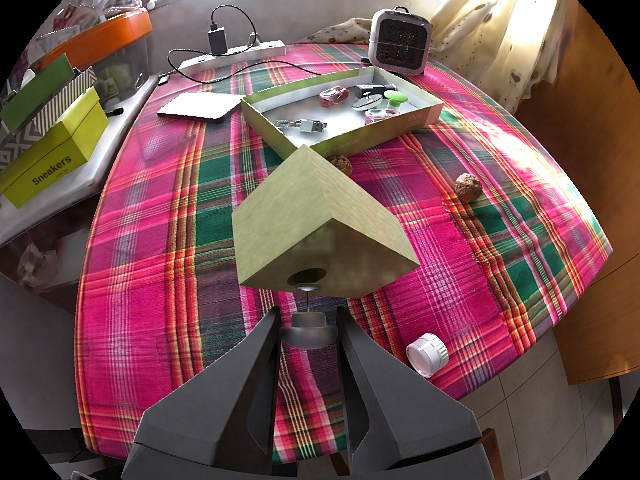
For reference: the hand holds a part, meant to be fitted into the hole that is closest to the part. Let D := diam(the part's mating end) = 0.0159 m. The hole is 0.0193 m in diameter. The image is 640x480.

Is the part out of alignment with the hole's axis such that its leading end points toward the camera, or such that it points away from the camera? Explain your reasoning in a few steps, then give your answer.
If it were straight, the part would be seen about 70° from end-on
It's seen about 82° from end-on
Its tail end leans 82 - 70 = 12° away from the camera, so its leading end points toward the camera
Final answer: toward
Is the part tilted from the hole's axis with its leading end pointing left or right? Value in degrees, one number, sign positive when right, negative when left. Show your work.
Leading end at [307, 283]
30 mm back along its center line: [309, 348]
If it were straight, that would be at [325, 346]
The difference has a component of 16.5 px left
At about 2.28 px/mm, that's 16.5 / 2.28 = 7.2 mm
Its tail end leans asin(7.2 / 30) = 14° that way, so its leading end points right
Final answer: 14
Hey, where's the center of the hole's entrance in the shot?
[306, 277]
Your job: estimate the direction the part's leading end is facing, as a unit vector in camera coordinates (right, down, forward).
[-0.03, -0.95, 0.31]
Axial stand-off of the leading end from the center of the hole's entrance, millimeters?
3.3 mm
